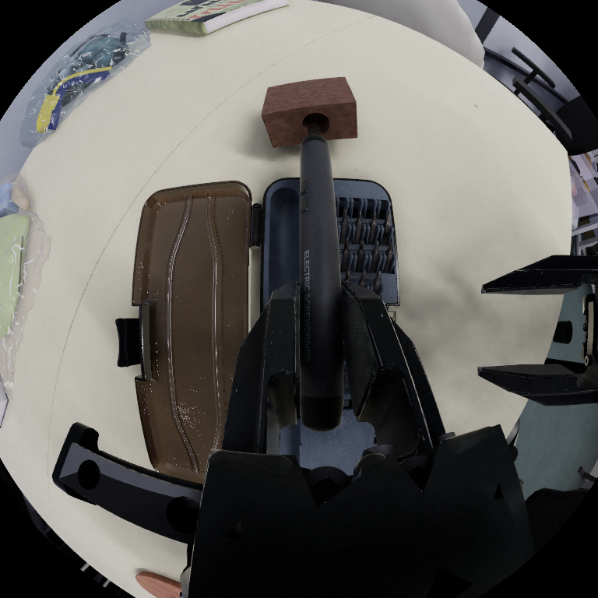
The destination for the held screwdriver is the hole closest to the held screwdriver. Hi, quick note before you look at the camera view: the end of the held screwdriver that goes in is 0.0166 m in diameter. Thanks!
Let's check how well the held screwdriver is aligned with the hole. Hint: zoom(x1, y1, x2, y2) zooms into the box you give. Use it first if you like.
zoom(240, 100, 360, 220)
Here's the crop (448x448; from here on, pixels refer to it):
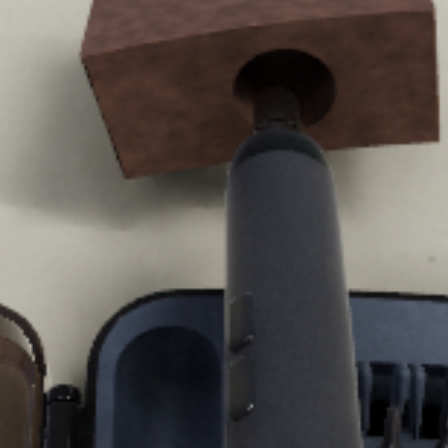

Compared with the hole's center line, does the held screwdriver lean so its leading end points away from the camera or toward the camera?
Toward

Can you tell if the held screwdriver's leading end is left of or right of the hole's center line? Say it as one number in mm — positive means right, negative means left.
-1.8

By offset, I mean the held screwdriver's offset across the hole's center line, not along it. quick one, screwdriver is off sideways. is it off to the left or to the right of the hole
to the left

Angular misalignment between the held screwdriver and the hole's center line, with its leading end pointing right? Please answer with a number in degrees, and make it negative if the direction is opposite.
1

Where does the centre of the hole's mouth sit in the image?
[284, 91]

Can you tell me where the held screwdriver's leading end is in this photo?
[275, 102]

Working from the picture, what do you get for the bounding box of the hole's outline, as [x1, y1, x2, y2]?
[232, 48, 336, 131]

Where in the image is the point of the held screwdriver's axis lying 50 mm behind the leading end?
[287, 311]

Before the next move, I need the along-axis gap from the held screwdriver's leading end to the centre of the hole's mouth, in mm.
4.8 mm

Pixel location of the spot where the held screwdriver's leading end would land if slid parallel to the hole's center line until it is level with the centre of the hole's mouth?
[273, 89]

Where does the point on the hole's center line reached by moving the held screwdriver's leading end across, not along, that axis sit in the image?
[286, 105]

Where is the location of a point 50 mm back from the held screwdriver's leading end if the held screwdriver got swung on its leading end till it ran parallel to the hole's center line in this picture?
[292, 298]
